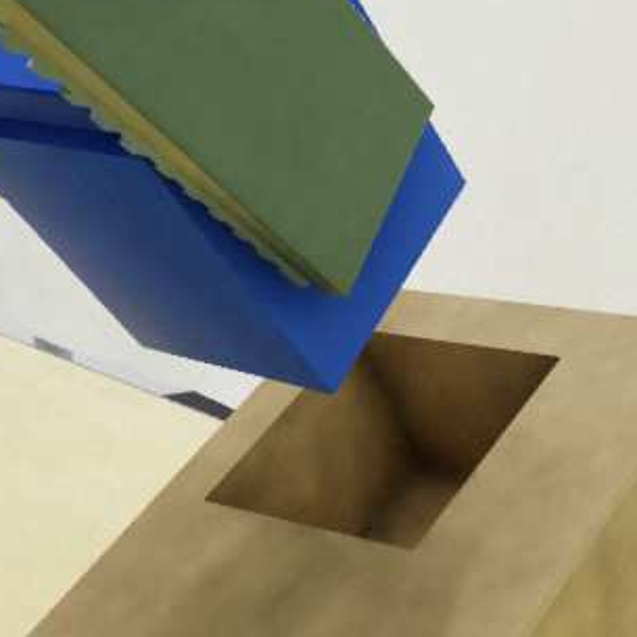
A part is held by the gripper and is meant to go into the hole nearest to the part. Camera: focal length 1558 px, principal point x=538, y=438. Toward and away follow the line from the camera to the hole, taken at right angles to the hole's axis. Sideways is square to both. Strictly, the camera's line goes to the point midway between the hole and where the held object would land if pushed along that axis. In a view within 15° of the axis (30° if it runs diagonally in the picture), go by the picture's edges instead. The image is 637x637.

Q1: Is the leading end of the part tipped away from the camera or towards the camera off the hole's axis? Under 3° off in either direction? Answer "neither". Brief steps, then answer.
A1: If it were straight, the part would be seen about 61° from end-on
It's seen about 51° from end-on
Its rear end leans 61 - 51 = 10° towards the camera, so its leading end points away from the camera
Final answer: away

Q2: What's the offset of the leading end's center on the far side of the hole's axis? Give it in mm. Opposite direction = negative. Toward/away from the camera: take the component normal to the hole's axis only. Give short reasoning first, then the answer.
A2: Leading end at x=302, y=266, hole at x=382, y=428
Gap along the axis ≈ 26.7 mm
Pushed straight in, it lands at x=381, y=428
Its miss has a component of 0.8 px away from the camera
Scale that way ≈ 4.38 px/mm
Offset = 0.8 / 4.38 = 0.2 mm
Final answer: +0.2

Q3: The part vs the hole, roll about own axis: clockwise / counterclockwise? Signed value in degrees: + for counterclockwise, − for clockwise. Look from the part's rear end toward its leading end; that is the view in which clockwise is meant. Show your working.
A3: Across its leading end, its midline runs from x=233, y=371 to x=367, y=168
Matched to the hole, that would run from x=236, y=371 to x=364, y=168
So it's rolled about 2° clockwise
Final answer: -2

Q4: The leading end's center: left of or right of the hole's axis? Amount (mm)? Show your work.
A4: Leading end at x=302, y=266, hole at x=382, y=428
Gap along the axis ≈ 26.7 mm
Pushed straight in, it lands at x=381, y=428
Its miss has a component of 0.5 px left
Scale that way ≈ 7.61 px/mm
Offset = 0.5 / 7.61 = 0.1 mm
Final answer: left, 0.1 mm

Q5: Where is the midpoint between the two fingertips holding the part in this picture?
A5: x=237, y=173

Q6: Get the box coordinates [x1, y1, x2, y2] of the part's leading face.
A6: [140, 155, 468, 396]

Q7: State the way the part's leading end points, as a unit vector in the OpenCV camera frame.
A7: [0.36, 0.55, 0.75]

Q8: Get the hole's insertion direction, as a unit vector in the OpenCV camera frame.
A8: [0.30, 0.73, 0.61]

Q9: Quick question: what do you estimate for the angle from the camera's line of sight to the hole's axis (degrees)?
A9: 55°
